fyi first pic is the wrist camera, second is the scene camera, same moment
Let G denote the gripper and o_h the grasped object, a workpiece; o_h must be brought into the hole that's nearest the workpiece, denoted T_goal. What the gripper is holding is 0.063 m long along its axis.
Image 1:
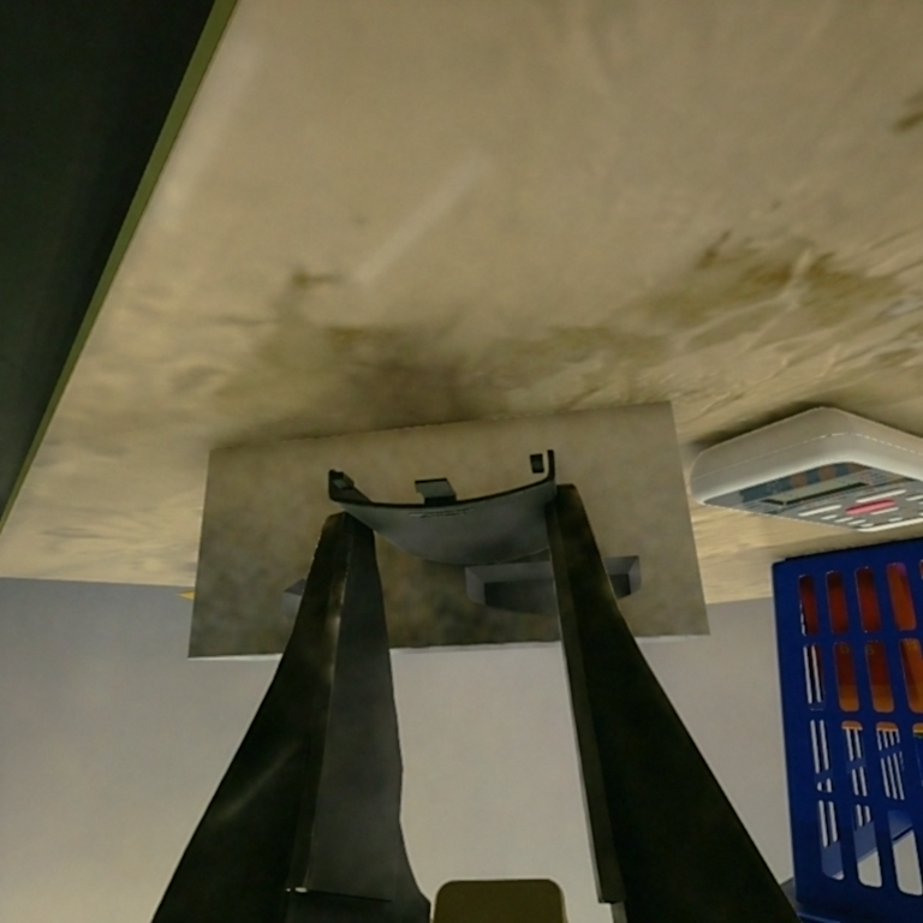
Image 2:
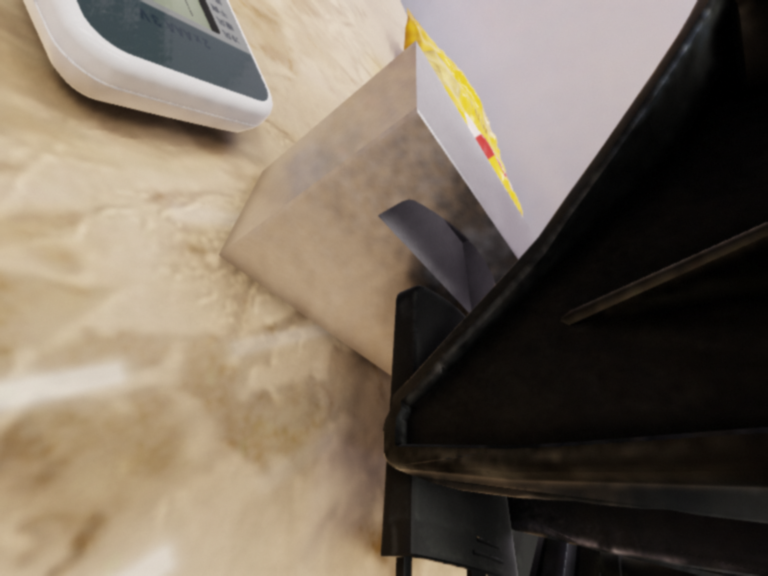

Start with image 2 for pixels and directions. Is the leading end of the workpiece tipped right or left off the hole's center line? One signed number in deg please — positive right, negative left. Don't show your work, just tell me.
+0.5
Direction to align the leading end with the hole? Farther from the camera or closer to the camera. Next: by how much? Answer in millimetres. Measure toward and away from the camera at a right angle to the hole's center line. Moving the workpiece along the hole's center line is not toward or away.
closer, 19.4 mm
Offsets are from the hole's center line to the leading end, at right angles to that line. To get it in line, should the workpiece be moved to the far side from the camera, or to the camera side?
To the camera side, 19.4 mm.
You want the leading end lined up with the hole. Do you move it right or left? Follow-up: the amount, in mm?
right, 2.2 mm
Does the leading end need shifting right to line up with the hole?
yes
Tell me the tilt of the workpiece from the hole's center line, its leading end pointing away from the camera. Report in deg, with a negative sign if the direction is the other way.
+1.0
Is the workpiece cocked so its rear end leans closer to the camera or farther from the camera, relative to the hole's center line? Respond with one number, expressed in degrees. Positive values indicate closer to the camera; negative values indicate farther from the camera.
+1.0
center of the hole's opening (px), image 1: (552, 587)
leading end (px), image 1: (483, 547)
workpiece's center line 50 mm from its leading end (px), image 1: (445, 494)
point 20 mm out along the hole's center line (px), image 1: (548, 575)
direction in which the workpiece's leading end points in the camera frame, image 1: [0.16, 0.32, 0.93]
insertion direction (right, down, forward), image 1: [0.18, 0.32, 0.93]
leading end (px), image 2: (450, 316)
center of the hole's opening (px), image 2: (453, 262)
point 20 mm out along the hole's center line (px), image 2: (461, 330)
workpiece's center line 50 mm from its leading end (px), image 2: (465, 530)
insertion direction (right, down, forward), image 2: [0.05, -0.74, 0.67]
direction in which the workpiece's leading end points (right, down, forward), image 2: [0.07, -0.73, 0.68]
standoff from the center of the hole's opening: 1.3 mm
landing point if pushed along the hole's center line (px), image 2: (449, 312)
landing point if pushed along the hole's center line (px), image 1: (484, 548)
